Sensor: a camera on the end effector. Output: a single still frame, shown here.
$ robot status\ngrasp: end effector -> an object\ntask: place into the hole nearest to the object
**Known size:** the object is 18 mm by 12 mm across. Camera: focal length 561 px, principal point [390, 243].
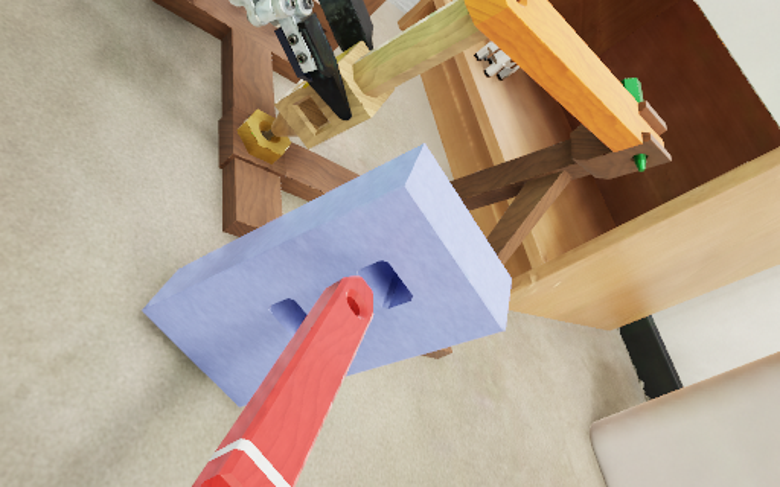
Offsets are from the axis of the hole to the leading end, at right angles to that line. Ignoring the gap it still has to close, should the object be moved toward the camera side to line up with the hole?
No
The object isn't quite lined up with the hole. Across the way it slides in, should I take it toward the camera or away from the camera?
away
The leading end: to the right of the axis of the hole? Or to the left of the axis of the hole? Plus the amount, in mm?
9.5 mm left
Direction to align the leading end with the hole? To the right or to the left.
right
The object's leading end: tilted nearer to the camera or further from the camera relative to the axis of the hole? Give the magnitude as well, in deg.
13° further
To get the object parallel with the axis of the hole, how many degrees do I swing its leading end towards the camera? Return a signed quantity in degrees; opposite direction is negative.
+13
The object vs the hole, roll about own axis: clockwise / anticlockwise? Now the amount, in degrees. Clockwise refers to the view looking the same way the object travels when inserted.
5° anticlockwise
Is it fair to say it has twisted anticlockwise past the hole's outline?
Yes
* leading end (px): [356, 289]
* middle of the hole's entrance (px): [384, 285]
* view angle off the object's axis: 31°
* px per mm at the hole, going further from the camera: 1.8
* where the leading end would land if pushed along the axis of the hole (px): [365, 270]
